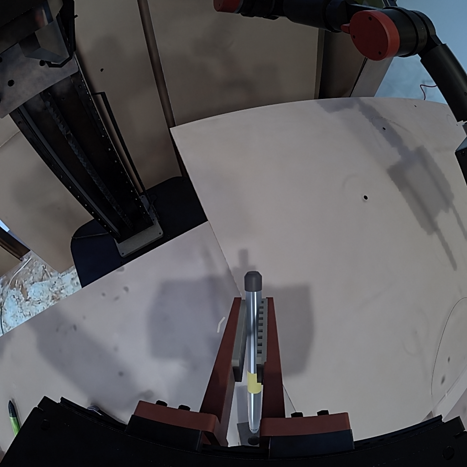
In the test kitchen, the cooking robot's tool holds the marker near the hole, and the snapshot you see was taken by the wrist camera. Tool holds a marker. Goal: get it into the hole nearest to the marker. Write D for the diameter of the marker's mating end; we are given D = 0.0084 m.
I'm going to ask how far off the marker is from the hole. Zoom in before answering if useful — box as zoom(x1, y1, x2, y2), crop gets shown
zoom(200, 367, 300, 467)
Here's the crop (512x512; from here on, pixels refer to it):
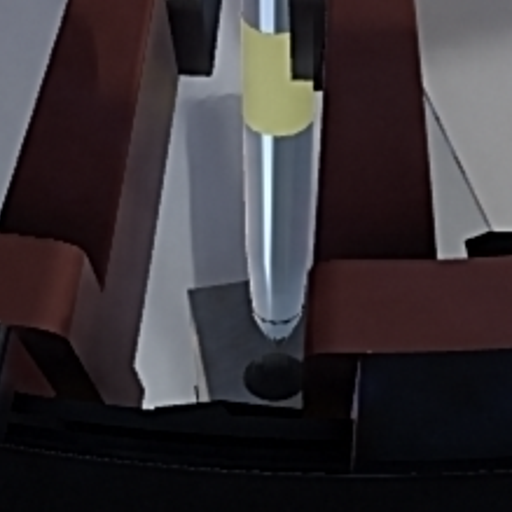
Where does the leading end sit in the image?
(277, 342)
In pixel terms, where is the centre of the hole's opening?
(275, 377)
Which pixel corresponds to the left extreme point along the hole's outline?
(242, 378)
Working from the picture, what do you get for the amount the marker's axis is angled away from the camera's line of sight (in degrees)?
36 degrees
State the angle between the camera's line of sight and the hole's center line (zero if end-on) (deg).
31 degrees
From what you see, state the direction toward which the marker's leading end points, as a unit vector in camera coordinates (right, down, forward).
[0.04, 1.00, 0.08]
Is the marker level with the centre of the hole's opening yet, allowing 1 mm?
No
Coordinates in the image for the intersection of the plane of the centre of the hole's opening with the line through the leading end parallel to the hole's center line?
(277, 377)
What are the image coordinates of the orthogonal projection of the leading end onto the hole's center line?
(274, 342)
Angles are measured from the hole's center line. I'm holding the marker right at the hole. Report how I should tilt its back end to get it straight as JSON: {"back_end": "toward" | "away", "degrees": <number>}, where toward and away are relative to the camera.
{"back_end": "toward", "degrees": 3}
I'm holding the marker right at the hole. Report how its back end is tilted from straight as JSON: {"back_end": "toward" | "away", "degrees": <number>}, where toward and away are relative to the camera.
{"back_end": "away", "degrees": 3}
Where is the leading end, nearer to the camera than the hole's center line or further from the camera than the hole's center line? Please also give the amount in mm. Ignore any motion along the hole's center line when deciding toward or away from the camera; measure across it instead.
0 mm
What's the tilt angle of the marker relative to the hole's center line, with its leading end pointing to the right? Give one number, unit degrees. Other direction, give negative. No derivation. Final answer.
-1
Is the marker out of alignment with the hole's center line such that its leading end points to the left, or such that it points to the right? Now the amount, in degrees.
Left, 1 degree
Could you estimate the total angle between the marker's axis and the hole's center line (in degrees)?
3 degrees
